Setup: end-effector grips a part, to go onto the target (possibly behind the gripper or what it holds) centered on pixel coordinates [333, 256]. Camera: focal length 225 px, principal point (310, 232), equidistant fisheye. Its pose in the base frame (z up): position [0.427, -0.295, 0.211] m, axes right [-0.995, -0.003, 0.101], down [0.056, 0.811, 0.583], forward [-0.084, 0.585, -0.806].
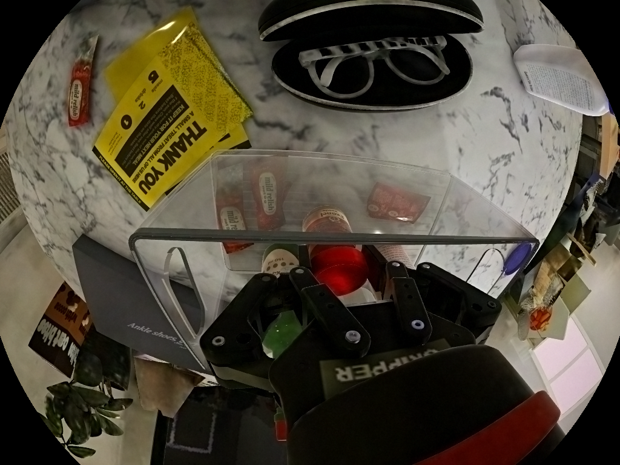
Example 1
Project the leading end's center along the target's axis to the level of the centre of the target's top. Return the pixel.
(331, 249)
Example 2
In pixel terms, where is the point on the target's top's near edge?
(328, 238)
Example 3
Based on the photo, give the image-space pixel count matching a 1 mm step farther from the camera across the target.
0.9
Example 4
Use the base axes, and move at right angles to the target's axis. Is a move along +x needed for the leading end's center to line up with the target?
no
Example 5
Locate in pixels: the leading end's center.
(336, 267)
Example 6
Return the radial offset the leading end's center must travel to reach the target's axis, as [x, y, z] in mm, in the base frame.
[-2.1, 8.0, 0.0]
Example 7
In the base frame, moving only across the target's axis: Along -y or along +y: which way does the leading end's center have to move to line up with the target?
+y
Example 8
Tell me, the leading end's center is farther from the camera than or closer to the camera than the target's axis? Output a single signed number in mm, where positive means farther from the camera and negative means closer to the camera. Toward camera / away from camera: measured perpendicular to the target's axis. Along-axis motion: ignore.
-8
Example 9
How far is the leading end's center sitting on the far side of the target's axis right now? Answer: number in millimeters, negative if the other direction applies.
-8
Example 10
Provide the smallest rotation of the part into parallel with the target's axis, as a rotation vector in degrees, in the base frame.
[7, 1, 0]
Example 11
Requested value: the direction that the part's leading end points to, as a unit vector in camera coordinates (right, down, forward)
[-0.12, -0.67, 0.73]
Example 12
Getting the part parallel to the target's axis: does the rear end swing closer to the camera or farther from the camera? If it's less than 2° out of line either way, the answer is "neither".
closer
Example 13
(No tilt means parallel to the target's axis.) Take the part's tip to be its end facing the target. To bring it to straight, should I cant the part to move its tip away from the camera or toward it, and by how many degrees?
Tip away from the camera, 7°
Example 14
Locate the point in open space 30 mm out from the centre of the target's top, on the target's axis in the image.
(340, 283)
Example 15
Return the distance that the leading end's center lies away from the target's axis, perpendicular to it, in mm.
8
